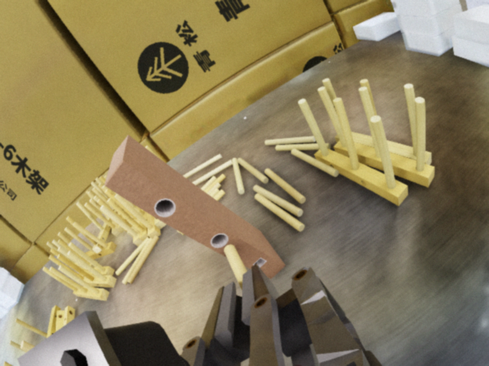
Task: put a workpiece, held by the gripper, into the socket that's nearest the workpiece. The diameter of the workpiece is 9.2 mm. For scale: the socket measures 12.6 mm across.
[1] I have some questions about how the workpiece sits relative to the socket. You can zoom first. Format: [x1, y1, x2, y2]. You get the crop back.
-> [170, 190, 270, 290]
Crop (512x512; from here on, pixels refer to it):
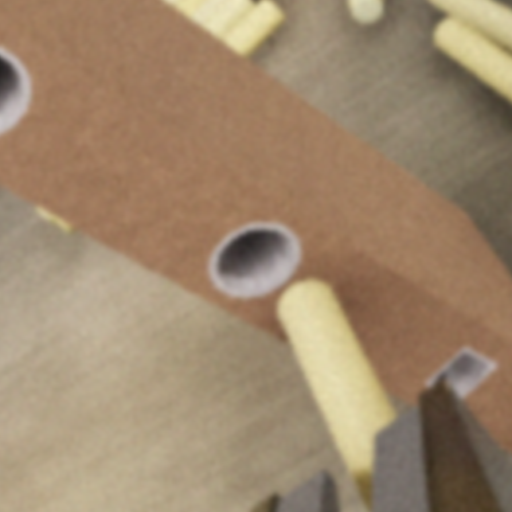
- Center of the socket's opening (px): (255, 261)
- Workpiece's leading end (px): (304, 300)
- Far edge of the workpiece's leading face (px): (313, 319)
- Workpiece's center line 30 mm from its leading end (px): (368, 433)
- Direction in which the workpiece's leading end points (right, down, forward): [-0.35, -0.43, 0.83]
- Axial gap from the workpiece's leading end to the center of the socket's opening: 3.5 mm
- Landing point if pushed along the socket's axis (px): (297, 287)
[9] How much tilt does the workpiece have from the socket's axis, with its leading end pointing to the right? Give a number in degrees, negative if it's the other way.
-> 1
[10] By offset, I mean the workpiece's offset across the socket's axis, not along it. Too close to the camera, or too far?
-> Too far.
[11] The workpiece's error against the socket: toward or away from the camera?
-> Away
